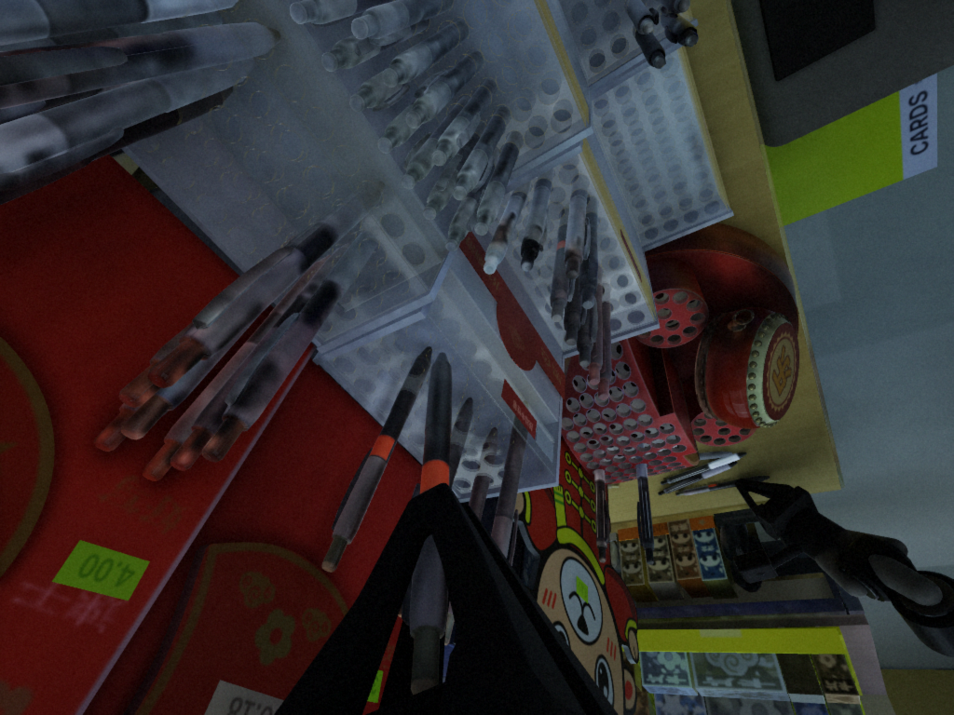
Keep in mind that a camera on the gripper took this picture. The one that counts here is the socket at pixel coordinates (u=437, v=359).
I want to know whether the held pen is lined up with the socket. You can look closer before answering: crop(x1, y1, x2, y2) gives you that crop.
crop(400, 310, 500, 410)
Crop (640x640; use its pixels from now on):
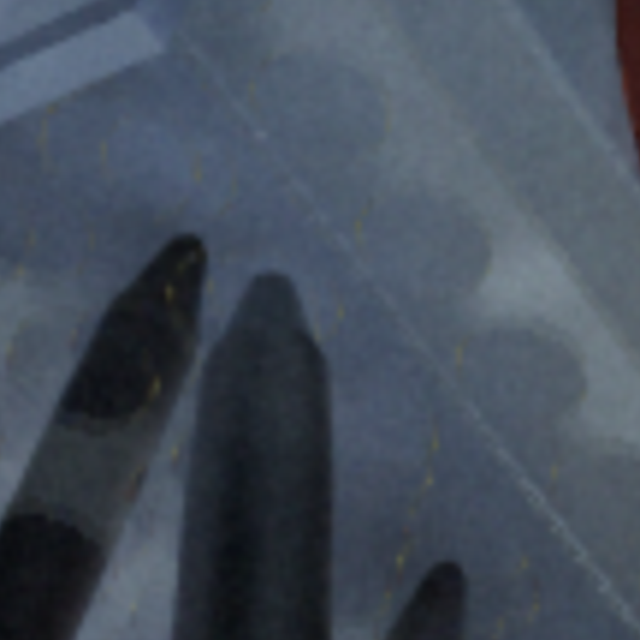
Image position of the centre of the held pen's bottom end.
(270, 284)
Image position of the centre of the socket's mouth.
(241, 316)
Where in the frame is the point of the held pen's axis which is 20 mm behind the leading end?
(263, 432)
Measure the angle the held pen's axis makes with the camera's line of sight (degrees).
33
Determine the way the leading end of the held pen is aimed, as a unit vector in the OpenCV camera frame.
[-0.04, -0.55, 0.84]
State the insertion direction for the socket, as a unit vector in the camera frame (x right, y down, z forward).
[0.17, -0.65, 0.74]
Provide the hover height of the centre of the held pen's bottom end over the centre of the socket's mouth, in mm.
2
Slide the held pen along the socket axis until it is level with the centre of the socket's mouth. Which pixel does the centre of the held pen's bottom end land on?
(276, 267)
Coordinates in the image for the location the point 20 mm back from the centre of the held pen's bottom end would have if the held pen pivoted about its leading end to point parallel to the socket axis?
(210, 459)
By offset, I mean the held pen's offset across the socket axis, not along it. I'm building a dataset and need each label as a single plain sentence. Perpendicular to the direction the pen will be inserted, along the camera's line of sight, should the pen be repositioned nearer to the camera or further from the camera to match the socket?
It should be repositioned further from the camera.
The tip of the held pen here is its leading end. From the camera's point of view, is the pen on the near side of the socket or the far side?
The near side.
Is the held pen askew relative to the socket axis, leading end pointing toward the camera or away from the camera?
away
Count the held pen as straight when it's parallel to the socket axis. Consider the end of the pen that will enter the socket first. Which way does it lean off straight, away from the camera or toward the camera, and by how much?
Away from the camera, 11°
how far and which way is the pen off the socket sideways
1 mm right
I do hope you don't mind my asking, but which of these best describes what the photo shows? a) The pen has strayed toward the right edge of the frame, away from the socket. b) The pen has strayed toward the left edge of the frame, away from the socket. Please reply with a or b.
a
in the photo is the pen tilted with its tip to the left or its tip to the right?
left
